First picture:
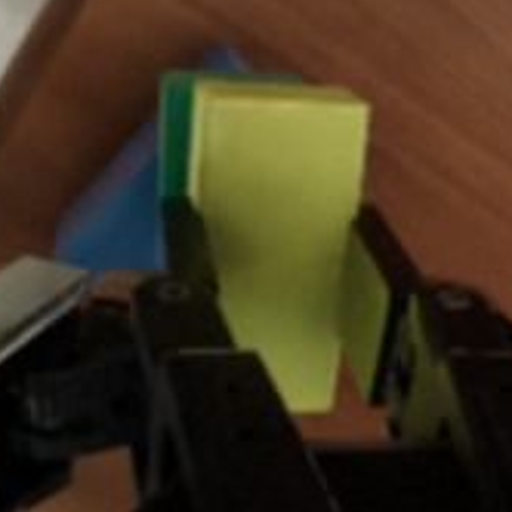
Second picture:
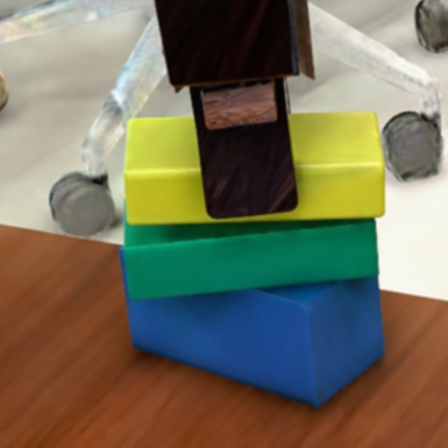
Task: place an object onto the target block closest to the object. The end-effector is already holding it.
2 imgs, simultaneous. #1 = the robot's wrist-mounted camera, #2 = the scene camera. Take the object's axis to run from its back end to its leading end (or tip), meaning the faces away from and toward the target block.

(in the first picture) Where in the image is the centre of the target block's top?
(231, 236)
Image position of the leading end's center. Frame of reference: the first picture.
(259, 237)
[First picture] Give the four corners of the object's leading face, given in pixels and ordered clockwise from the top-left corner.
(193, 78), (349, 87), (314, 377), (173, 375)
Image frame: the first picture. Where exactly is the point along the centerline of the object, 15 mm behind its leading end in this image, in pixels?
(272, 265)
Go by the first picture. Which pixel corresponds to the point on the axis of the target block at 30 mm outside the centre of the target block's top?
(250, 306)
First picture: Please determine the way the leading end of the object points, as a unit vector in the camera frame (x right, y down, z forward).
[0.00, -0.32, 0.95]
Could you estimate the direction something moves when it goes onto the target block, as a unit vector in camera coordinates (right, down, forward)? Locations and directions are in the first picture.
[0.02, -0.38, 0.92]
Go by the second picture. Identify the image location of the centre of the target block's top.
(246, 208)
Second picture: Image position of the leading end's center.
(254, 195)
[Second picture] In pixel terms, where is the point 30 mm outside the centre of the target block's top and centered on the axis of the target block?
(234, 95)
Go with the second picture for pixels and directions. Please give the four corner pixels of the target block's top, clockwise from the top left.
(123, 195), (365, 170), (377, 221), (122, 248)
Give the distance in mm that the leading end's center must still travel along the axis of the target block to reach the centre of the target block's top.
5.6 mm
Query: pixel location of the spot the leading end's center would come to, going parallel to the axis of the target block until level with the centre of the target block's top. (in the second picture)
(256, 216)
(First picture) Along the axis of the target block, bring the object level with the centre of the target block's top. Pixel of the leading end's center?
(255, 226)
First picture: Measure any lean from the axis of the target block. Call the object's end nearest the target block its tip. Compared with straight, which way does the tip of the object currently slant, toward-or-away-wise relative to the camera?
Away from the camera
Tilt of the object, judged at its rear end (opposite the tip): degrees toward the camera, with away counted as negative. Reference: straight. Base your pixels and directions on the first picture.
3°
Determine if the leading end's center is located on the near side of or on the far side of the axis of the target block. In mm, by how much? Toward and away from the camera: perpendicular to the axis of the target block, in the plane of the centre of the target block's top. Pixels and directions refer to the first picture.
Near side, 0.6 mm
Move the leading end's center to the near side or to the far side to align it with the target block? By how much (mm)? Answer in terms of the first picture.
Far side, 0.6 mm
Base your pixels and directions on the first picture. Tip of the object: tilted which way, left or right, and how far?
2° to the left
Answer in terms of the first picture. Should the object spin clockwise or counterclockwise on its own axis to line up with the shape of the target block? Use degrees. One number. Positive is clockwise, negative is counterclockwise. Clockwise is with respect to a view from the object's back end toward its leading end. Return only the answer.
-2
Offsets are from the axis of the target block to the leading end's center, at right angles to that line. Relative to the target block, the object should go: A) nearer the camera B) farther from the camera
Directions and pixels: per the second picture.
B
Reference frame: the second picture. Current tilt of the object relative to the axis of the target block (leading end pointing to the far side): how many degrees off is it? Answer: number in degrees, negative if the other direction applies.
+1
